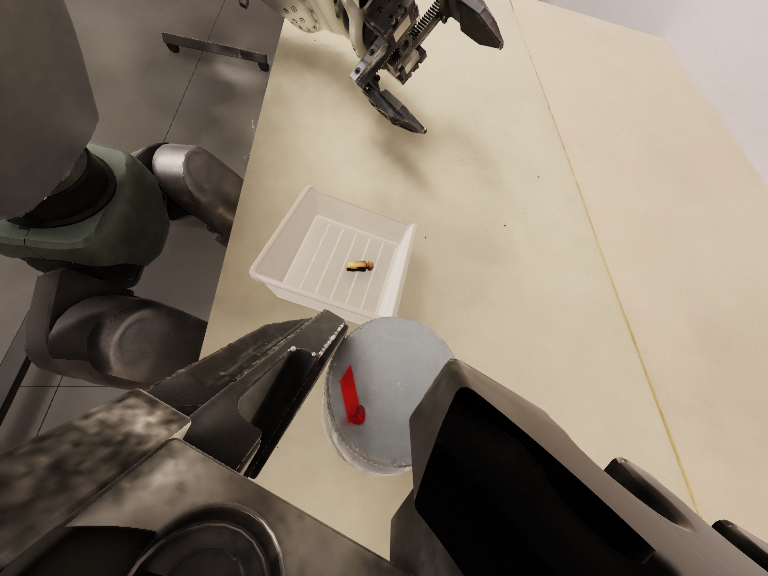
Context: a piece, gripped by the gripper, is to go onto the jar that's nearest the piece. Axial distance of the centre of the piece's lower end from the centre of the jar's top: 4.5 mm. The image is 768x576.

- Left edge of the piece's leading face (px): (324, 384)
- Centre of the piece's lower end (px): (392, 385)
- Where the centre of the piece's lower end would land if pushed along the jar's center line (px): (389, 386)
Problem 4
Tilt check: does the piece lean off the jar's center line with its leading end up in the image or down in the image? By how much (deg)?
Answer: Down, 1°
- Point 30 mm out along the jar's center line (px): (412, 412)
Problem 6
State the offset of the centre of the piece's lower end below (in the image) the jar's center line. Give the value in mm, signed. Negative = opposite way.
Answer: -8
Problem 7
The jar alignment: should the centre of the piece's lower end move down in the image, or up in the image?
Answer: Down
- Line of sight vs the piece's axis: 16°
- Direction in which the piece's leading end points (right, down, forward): [-0.24, 0.38, 0.89]
